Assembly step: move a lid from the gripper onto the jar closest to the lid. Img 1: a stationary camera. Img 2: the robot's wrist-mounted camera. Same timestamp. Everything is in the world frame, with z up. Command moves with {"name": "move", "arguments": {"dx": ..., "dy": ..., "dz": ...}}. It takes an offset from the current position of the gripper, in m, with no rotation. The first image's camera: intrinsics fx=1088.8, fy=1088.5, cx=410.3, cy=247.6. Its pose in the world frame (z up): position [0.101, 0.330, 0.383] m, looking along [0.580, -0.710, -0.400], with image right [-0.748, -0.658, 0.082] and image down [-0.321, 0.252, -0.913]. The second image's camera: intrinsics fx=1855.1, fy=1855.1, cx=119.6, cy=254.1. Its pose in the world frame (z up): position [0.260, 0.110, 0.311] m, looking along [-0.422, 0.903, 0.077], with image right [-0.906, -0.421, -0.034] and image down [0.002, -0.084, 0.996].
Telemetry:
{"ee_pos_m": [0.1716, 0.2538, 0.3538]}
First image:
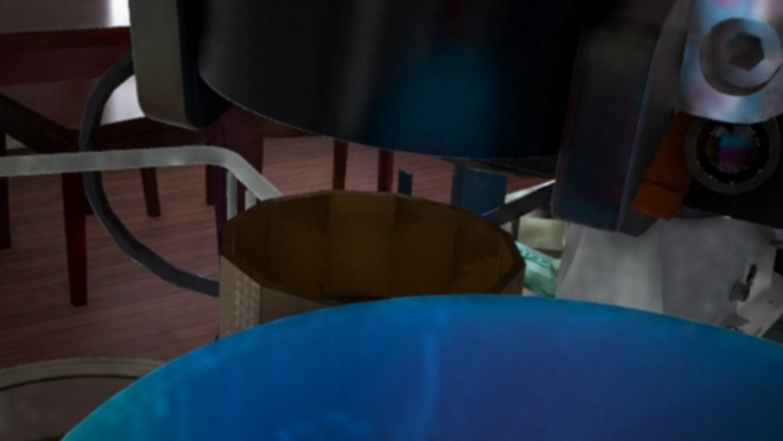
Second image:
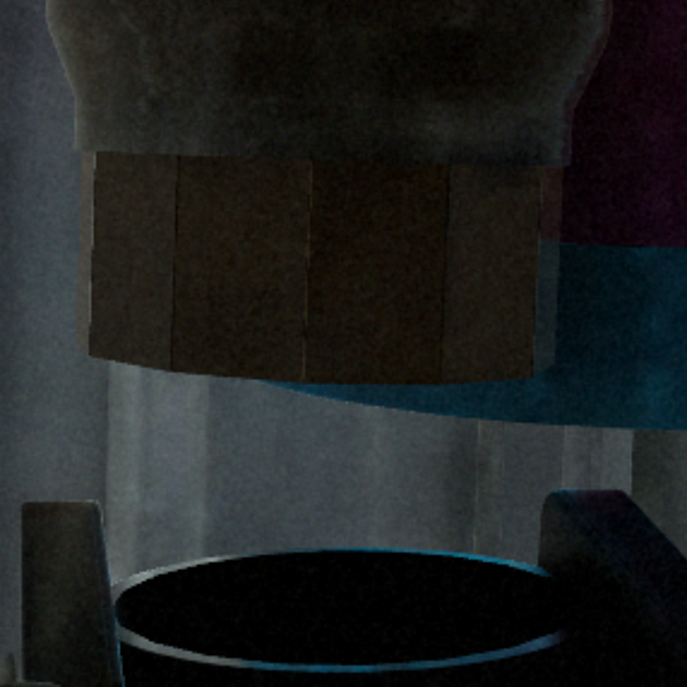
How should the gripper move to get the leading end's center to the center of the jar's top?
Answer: {"name": "move", "arguments": {"dx": 0.0072, "dy": -0.0055, "dz": -0.0221}}
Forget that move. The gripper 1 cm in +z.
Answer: {"name": "move", "arguments": {"dx": 0.0000, "dy": 0.0000, "dz": 0.0100}}
